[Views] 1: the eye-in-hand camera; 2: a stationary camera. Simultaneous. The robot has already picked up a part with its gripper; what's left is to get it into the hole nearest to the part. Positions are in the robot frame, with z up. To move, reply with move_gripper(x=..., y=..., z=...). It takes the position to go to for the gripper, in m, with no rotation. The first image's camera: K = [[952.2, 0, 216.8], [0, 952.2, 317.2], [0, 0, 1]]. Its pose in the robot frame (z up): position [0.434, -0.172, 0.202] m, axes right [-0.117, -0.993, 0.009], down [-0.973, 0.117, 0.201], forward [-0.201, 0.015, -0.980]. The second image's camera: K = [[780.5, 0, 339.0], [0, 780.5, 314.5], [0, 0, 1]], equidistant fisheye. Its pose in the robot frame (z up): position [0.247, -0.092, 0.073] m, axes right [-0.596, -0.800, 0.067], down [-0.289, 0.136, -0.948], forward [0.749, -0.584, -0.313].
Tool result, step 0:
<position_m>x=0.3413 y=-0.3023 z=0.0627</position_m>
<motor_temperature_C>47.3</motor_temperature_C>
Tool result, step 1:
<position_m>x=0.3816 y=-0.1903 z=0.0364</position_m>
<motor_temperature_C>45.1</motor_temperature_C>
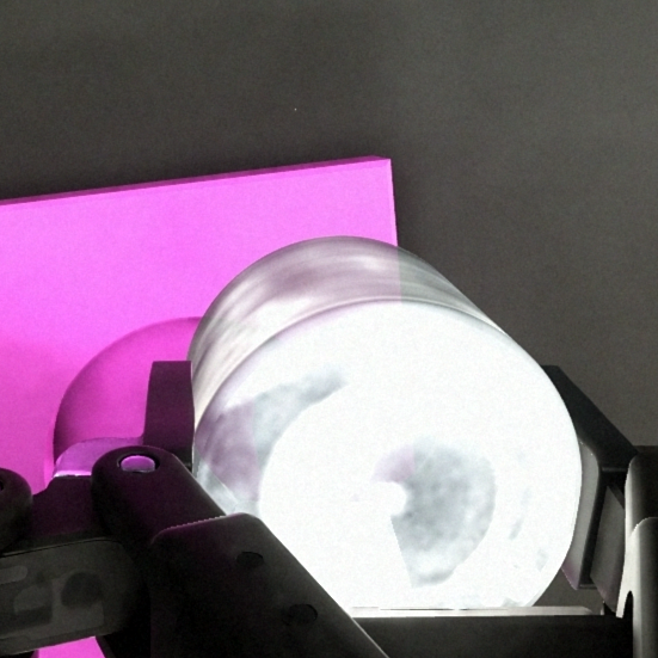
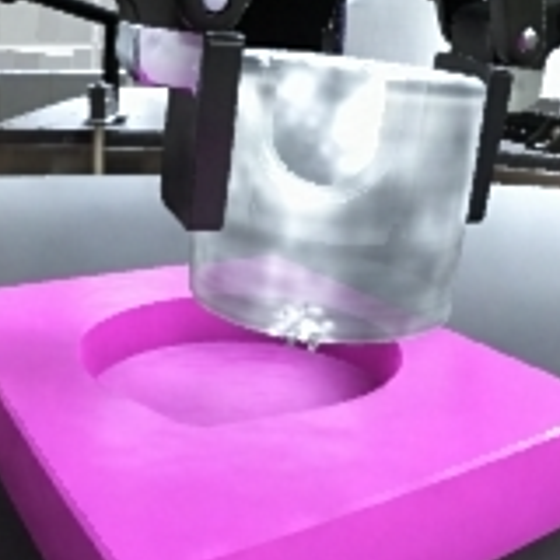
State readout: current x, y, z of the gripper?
x=0.3816 y=-0.1903 z=0.0364
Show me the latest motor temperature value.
45.1 C
